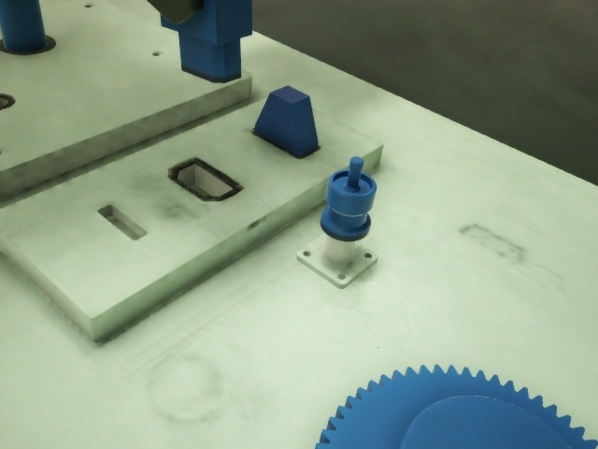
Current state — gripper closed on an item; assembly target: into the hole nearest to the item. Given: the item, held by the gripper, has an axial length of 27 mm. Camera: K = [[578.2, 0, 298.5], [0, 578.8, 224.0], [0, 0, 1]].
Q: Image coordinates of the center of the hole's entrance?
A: [202, 180]
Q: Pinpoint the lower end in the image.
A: [208, 73]
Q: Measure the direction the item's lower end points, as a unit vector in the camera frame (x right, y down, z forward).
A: [-0.03, 0.83, 0.56]
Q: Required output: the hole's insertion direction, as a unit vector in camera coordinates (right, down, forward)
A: [-0.09, 0.77, 0.63]
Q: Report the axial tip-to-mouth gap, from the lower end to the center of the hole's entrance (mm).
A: 35.6 mm
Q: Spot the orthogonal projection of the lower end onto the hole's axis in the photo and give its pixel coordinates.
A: [201, 69]
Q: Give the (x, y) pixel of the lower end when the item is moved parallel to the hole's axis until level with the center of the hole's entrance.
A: [209, 184]
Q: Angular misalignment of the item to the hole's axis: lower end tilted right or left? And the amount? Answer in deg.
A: Right, 3 deg
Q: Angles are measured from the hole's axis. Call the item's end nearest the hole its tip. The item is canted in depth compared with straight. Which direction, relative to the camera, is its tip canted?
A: Toward the camera
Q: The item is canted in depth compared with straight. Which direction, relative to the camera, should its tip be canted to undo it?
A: Away from the camera
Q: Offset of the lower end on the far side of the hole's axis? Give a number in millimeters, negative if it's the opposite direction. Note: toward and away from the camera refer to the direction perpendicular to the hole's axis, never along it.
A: -2.1
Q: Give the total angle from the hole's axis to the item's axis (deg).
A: 6 deg
